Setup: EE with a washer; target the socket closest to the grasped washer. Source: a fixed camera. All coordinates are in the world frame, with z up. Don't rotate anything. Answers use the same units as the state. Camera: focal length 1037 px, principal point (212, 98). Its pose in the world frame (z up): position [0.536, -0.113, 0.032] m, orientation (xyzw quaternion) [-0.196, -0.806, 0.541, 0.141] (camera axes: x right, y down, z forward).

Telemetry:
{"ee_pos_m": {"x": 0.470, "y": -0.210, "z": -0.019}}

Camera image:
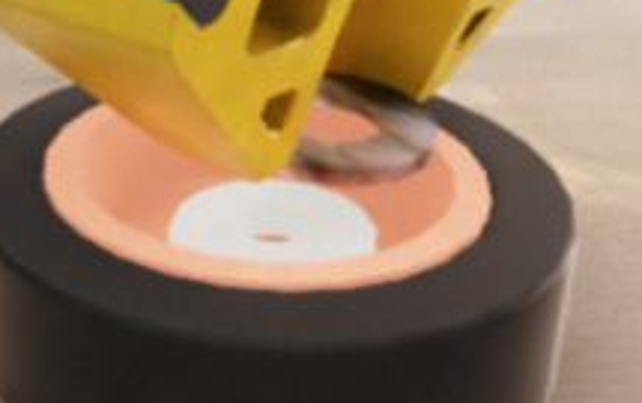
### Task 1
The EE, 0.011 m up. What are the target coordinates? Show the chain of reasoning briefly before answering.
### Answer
Now at {"x": 0.470, "y": -0.210, "z": -0.019}
Move by {"x": 0.000, "y": 0.000, "z": 0.011}
x: 0.470 + 0.000 = 0.470
y: -0.210 + 0.000 = -0.210
z: -0.019 + 0.011 = -0.008
Answer: {"x": 0.470, "y": -0.210, "z": -0.008}

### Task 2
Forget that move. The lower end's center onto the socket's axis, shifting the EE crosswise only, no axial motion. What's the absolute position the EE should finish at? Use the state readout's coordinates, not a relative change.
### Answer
{"x": 0.480, "y": -0.209, "z": -0.019}
